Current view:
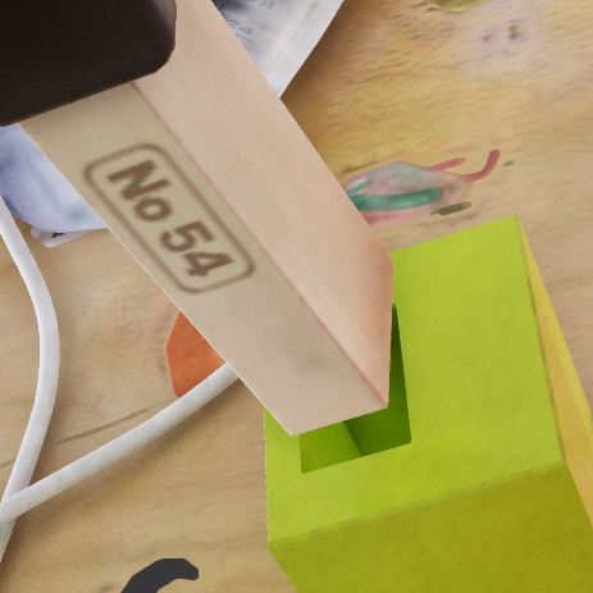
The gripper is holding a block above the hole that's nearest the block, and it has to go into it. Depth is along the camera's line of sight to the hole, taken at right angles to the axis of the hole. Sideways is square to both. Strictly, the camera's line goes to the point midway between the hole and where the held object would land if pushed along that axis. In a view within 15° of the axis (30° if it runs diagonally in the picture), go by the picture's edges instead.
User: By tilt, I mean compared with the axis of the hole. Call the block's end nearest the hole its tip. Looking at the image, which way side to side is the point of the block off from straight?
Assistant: Right

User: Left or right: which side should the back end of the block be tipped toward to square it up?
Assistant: Right

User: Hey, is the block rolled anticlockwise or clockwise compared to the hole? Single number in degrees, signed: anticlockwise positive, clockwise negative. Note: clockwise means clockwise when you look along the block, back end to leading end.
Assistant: -7

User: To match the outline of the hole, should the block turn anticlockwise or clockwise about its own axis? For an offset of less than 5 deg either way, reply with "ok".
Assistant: Anticlockwise

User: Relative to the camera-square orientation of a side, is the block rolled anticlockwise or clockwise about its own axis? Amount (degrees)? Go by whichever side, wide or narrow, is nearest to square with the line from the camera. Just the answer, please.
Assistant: 30 deg clockwise

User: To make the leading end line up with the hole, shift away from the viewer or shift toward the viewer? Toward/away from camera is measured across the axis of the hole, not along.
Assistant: Away

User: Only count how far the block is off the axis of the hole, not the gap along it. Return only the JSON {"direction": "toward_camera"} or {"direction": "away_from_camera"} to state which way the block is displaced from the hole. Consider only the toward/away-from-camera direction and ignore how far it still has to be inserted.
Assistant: {"direction": "toward_camera"}

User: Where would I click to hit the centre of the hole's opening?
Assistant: (350, 385)

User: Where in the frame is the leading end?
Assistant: (344, 347)

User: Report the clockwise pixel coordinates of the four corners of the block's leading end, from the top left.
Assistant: (303, 291), (395, 261), (389, 408), (290, 438)

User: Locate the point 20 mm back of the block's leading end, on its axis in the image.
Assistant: (264, 244)

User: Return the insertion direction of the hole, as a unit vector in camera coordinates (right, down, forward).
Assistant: [0.30, 0.62, 0.72]

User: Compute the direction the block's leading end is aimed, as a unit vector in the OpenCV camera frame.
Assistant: [0.42, 0.57, 0.70]

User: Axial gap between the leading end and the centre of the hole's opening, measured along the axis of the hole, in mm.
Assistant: 12.5 mm

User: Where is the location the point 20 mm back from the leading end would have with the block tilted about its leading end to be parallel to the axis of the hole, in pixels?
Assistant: (285, 235)

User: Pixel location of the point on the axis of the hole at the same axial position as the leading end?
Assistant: (317, 323)

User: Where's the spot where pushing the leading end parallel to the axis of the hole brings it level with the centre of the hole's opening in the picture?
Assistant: (377, 409)
